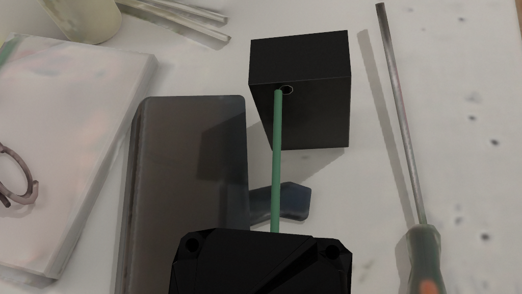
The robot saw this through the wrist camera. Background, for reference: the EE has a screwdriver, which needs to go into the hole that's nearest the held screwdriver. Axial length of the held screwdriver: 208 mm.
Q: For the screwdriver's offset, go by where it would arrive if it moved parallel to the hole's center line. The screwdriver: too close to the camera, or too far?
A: Too close
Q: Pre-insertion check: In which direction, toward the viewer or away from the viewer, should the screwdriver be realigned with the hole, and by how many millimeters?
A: Away from the viewer, 2 mm
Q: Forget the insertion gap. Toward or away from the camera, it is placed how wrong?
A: Too much toward the camera
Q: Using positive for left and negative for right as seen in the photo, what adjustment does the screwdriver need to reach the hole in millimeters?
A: -4 mm
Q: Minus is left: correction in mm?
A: 4 mm
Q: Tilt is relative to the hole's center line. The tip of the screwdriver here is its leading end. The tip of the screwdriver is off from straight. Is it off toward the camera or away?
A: toward
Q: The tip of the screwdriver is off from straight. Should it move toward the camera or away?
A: away
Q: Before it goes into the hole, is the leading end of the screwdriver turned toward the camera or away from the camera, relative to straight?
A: toward
